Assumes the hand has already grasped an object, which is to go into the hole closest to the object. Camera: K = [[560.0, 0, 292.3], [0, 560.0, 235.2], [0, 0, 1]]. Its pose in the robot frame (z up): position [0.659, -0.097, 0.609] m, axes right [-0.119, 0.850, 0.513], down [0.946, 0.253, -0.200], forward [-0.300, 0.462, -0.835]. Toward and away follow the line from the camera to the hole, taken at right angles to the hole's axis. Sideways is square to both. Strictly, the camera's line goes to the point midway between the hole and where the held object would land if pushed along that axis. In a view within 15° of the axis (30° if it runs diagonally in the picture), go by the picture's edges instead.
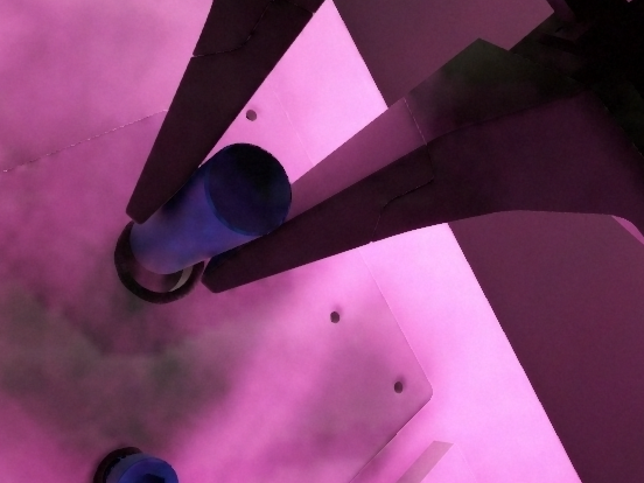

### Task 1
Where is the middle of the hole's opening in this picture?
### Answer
(161, 257)
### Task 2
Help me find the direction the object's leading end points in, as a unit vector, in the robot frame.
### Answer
[-0.02, 0.02, -1.00]
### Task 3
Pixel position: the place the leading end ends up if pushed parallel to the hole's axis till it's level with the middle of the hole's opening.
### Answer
(160, 242)
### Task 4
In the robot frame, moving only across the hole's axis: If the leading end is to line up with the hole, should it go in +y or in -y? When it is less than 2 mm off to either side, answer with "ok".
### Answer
ok
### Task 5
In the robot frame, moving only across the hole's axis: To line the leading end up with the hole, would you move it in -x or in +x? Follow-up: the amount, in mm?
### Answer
+x, 3.4 mm
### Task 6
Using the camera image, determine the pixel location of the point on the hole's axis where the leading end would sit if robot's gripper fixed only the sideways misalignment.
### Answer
(163, 255)
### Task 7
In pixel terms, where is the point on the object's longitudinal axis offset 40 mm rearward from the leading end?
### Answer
(228, 201)
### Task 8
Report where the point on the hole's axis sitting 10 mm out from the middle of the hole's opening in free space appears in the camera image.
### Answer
(175, 249)
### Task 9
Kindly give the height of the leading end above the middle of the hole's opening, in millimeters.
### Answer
1.9 mm
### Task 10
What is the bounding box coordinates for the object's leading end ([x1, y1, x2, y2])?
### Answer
[129, 208, 194, 274]
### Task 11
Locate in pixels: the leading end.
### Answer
(162, 241)
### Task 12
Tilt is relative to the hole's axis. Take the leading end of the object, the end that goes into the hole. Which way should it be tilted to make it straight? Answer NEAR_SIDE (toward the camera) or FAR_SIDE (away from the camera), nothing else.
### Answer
NEAR_SIDE
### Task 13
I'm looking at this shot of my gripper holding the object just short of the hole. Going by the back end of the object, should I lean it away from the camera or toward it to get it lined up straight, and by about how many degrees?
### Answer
Away from the camera, 2°
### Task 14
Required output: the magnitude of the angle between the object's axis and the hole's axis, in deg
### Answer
2°
